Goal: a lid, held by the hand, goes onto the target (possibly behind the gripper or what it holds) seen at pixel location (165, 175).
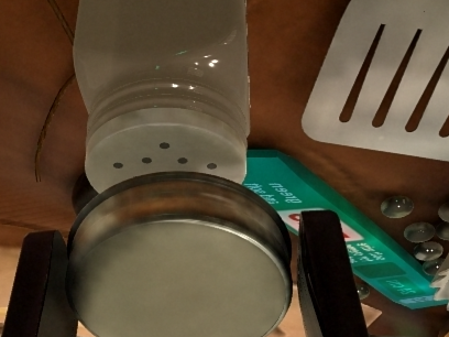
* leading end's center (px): [177, 255]
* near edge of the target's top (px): [165, 125]
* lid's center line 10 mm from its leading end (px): [177, 294]
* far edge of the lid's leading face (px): [175, 324]
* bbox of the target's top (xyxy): [84, 125, 246, 215]
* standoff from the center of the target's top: 28.0 mm
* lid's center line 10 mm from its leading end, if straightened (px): [177, 302]
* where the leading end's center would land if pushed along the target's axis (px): [179, 142]
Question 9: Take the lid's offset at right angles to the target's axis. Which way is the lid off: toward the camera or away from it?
Toward the camera, 13.5 mm.
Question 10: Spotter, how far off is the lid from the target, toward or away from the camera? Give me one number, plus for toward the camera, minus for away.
+13.5 mm
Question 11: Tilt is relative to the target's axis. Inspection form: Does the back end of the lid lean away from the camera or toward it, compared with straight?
The back end leans 17° toward the camera.
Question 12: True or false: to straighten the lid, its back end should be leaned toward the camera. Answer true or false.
false
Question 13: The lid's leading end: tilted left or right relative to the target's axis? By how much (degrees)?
0°
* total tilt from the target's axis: 17°
